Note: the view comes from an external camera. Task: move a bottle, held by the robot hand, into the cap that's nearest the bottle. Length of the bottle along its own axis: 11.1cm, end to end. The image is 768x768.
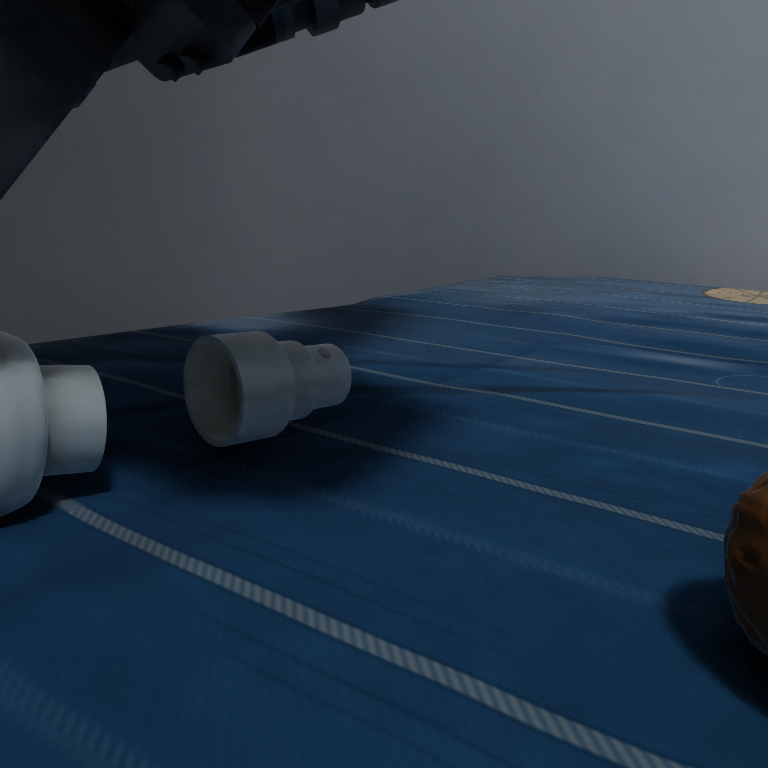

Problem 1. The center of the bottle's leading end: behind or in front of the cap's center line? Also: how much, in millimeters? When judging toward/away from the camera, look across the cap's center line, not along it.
Behind, 0.2 mm
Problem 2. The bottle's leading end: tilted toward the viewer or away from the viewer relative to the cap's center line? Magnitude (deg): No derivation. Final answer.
Toward, 4°
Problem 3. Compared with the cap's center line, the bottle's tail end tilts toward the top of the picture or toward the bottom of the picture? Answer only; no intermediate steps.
Up
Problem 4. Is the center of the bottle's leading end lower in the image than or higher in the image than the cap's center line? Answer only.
Lower
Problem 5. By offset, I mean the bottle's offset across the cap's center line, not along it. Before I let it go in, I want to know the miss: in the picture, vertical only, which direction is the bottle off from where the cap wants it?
Down
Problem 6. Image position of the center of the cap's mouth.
(212, 391)
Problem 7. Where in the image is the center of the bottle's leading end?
(88, 418)
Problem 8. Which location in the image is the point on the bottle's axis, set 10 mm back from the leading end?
(33, 420)
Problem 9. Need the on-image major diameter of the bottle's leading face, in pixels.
106 px
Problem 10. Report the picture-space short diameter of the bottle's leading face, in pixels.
34 px
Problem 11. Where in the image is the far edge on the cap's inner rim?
(187, 395)
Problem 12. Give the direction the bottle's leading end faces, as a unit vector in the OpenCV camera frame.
[0.78, -0.02, 0.63]
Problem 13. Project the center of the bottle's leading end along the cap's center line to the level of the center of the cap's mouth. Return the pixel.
(213, 399)
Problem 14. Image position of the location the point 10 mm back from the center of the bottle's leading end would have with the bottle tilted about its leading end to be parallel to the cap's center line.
(34, 426)
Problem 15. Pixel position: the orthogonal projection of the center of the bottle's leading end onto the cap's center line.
(87, 409)
